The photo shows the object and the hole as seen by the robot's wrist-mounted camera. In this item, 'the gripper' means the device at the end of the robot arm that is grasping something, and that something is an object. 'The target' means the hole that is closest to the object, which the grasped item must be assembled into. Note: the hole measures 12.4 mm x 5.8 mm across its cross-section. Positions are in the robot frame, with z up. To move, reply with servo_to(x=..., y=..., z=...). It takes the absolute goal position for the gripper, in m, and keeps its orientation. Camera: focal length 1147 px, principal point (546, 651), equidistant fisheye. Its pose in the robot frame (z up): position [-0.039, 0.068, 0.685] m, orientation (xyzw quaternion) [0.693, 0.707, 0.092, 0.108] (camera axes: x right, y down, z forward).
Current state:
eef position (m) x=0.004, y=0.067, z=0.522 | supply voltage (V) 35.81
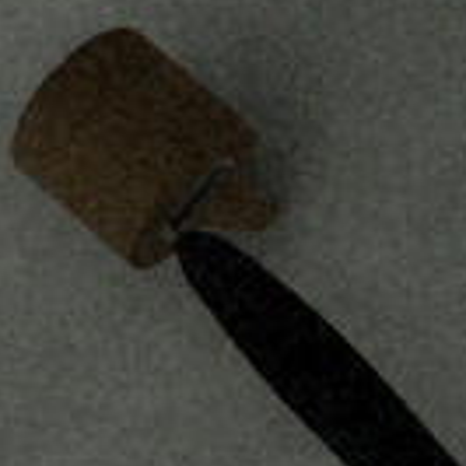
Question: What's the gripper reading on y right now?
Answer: 0.067
